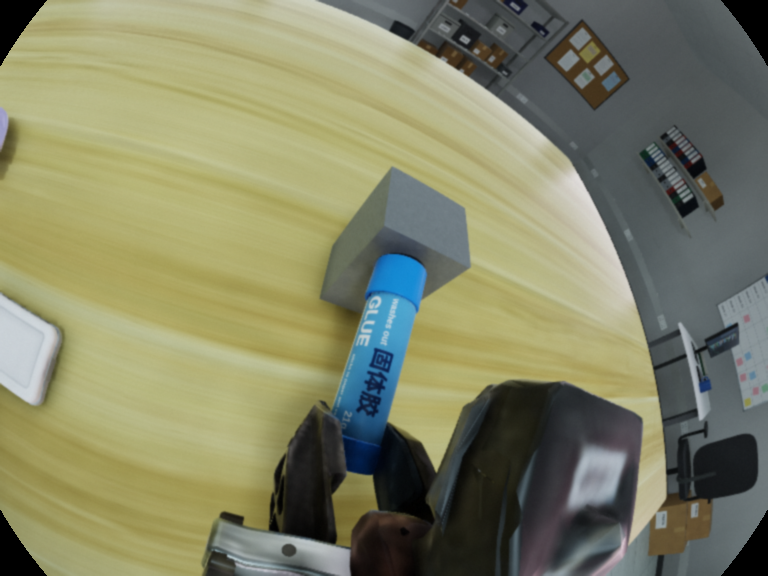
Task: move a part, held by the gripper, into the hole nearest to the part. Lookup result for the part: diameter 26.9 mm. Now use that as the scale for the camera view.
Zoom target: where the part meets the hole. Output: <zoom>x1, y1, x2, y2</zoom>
<zoom>260, 170, 550, 460</zoom>
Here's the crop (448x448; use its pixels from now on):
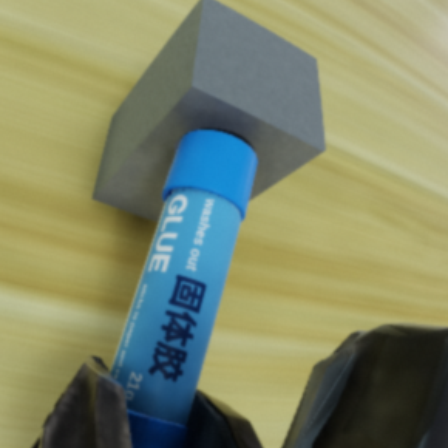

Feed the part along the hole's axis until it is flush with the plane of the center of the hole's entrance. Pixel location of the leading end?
[219, 139]

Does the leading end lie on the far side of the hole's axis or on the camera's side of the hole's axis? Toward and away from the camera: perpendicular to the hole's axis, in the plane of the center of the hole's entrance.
camera's side

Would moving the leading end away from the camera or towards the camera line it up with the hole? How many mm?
8.4 mm away

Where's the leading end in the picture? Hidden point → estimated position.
[218, 153]

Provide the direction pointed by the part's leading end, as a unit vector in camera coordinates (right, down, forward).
[0.27, -0.85, 0.45]

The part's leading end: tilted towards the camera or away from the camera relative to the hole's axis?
towards

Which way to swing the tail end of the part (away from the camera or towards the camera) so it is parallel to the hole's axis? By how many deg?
4 degrees towards

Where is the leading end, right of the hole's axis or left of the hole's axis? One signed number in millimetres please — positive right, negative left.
1.4

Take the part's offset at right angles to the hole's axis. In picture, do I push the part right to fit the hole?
No

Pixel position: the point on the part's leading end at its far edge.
[217, 172]

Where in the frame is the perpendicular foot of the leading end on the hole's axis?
[213, 167]

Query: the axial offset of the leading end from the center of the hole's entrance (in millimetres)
5.7

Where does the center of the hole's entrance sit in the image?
[214, 153]
